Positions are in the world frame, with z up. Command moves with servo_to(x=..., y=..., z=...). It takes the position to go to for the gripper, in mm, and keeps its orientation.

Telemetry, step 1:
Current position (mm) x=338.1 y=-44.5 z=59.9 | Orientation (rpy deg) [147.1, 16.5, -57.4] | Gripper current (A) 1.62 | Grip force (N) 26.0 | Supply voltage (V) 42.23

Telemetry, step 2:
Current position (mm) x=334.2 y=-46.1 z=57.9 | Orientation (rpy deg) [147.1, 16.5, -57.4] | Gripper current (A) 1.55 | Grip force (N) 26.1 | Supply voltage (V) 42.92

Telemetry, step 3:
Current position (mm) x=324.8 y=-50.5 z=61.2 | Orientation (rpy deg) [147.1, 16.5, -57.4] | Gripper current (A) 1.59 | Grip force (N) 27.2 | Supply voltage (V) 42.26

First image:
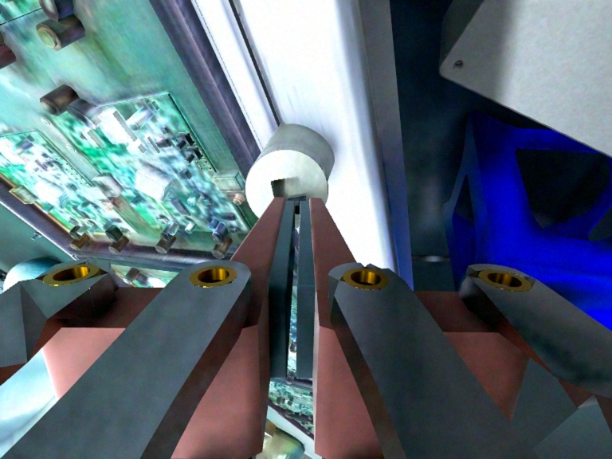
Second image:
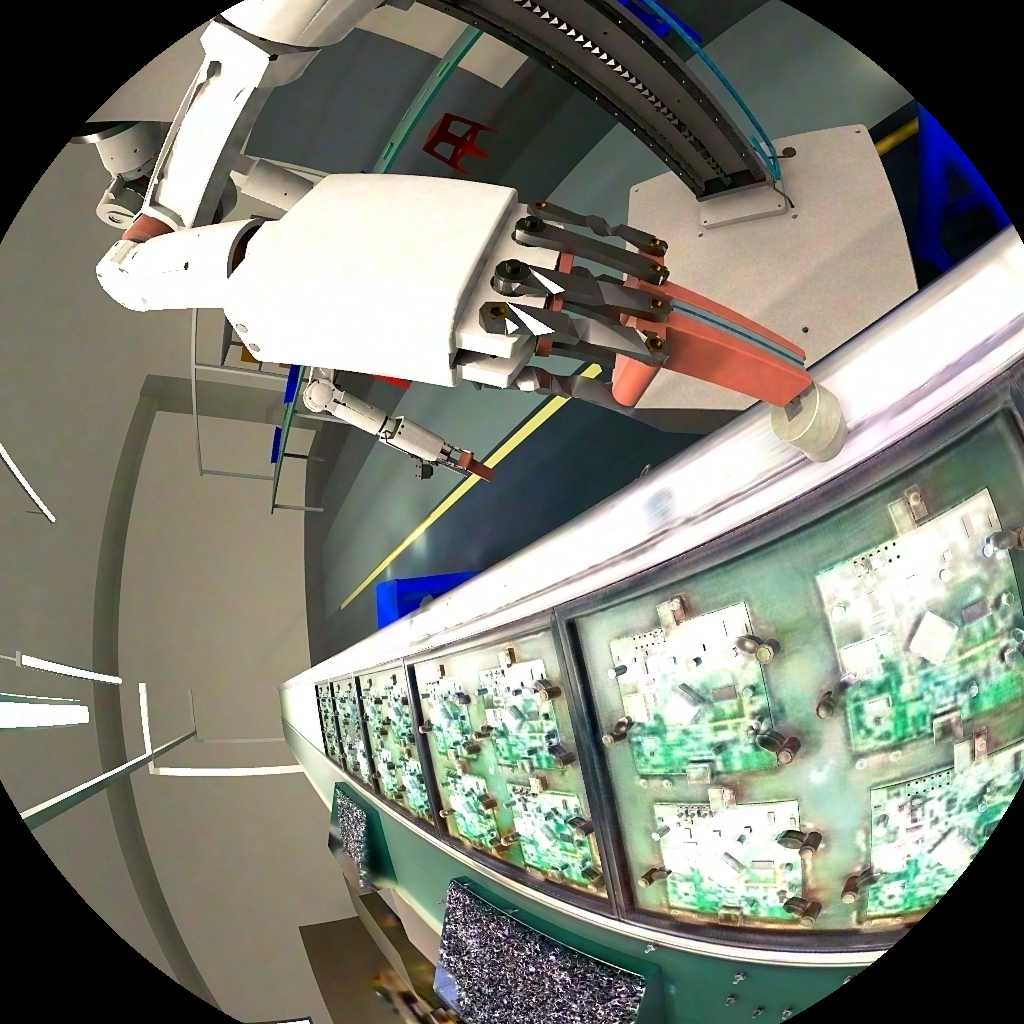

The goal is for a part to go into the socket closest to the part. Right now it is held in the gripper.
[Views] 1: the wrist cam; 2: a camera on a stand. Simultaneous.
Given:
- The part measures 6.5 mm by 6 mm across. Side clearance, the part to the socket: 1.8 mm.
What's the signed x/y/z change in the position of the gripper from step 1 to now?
x=-13.3 y=-6.0 z=1.3
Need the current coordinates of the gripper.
x=324.8 y=-50.5 z=61.2
